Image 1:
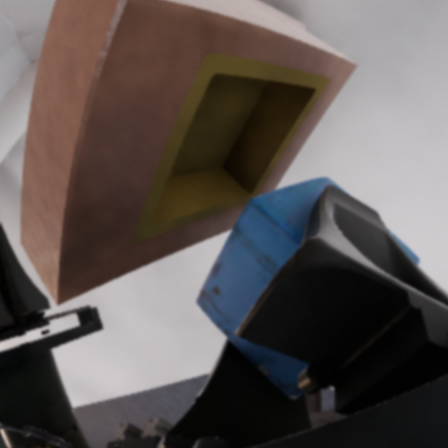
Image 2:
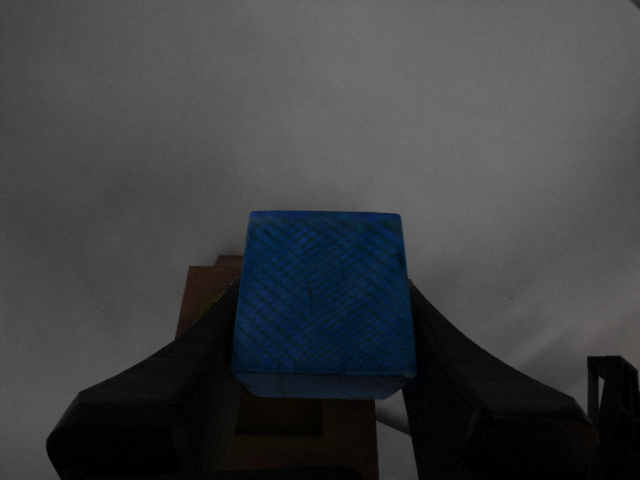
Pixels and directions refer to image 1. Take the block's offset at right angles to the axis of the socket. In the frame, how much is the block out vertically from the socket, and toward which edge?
15.5 mm, toward the bottom edge
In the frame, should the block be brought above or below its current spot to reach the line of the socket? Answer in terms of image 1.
Above
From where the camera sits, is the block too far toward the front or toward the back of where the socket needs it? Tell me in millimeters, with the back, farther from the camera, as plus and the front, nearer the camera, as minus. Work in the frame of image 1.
+21.8 mm
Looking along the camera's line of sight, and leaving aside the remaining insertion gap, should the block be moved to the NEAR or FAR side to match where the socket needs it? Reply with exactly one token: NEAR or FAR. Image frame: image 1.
NEAR
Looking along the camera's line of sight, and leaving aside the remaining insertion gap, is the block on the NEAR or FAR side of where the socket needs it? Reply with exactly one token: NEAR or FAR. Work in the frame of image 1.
FAR
